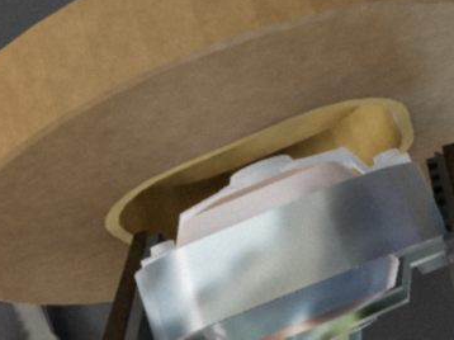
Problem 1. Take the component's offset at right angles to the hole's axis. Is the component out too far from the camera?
No
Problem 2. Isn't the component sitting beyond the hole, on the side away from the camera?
No
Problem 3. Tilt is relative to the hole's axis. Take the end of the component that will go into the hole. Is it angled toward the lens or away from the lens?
Toward the lens
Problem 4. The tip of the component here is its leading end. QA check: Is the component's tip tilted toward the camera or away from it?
The tip is tilted 10.2° toward the camera.
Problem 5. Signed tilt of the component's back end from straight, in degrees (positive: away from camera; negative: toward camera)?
+10.2°
